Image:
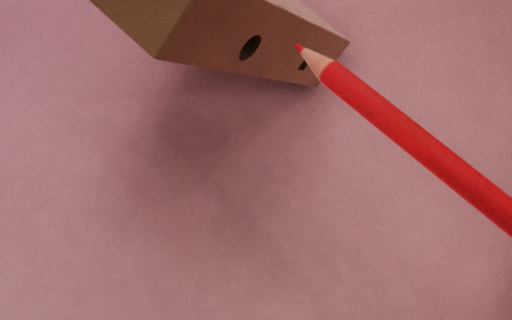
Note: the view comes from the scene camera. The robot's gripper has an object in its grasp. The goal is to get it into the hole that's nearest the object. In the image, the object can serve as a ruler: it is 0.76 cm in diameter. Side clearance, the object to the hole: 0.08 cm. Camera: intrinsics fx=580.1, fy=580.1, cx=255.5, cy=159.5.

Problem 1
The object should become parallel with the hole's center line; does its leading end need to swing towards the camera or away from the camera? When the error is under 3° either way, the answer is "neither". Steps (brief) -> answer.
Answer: If it were straight, the object would be seen about 70° from end-on
It's seen about 65° from end-on
Its tail end leans 70 - 65 = 5° towards the camera, so its leading end points away from the camera
Answer: Towards
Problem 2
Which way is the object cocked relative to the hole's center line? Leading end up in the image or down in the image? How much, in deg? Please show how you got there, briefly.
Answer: Leading end at x=294, y=44
50 mm back along its center line: x=433, y=155
If it were straight, that would be at x=434, y=157
The difference has a component of 0.8 px up in the image
At about 3.95 px/mm, that's 0.8 / 3.95 = 0.2 mm
Its tail end leans asin(0.2 / 50) = 0° that way
Answer: 0°
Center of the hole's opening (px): x=250, y=48
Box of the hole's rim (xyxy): [239, 35, 260, 60]
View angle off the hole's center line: 67°
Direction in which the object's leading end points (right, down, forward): [-0.68, -0.64, 0.36]
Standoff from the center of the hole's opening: 9.7 mm
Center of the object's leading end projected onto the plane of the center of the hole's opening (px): x=270, y=24
